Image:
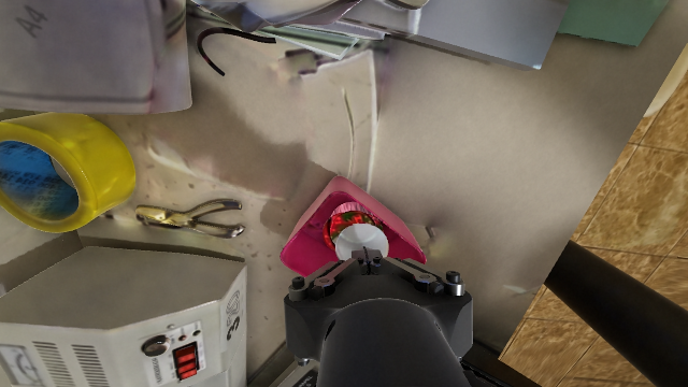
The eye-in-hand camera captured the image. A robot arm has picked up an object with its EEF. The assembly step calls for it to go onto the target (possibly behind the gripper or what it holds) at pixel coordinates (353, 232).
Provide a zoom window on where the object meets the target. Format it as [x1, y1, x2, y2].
[300, 190, 410, 300]
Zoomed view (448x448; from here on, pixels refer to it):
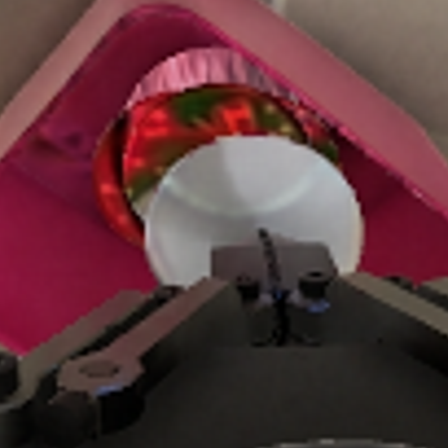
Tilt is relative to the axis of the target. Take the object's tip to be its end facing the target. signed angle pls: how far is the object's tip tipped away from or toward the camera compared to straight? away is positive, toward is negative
+8°
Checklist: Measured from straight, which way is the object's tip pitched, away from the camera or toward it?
The tip is pitched 8° away from the camera.
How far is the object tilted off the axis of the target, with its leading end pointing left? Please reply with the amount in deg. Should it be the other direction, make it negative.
-1
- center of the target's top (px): [219, 173]
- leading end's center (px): [253, 233]
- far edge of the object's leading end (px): [263, 328]
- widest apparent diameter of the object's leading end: 216 px
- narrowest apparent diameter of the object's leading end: 195 px
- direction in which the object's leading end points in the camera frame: [0.02, -0.25, 0.97]
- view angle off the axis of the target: 32°
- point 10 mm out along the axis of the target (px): [221, 193]
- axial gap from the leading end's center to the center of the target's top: 30 mm
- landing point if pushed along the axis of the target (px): [243, 168]
